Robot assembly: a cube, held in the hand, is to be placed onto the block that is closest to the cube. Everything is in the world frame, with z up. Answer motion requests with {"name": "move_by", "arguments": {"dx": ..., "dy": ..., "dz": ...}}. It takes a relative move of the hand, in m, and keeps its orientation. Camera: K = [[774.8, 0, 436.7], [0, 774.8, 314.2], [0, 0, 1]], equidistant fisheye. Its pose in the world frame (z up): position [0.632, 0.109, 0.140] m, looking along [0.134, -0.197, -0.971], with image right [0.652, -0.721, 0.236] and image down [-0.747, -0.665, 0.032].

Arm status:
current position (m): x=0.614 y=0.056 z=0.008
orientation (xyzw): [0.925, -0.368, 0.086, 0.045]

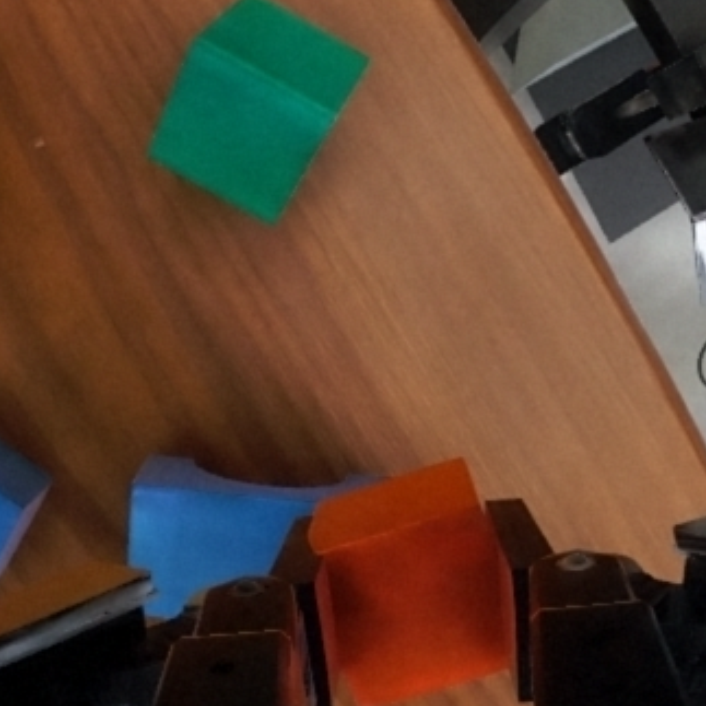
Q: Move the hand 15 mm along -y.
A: {"name": "move_by", "arguments": {"dx": 0.000, "dy": -0.015, "dz": 0.000}}
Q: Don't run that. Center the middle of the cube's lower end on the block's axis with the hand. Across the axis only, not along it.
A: {"name": "move_by", "arguments": {"dx": -0.024, "dy": 0.014, "dz": 0.000}}
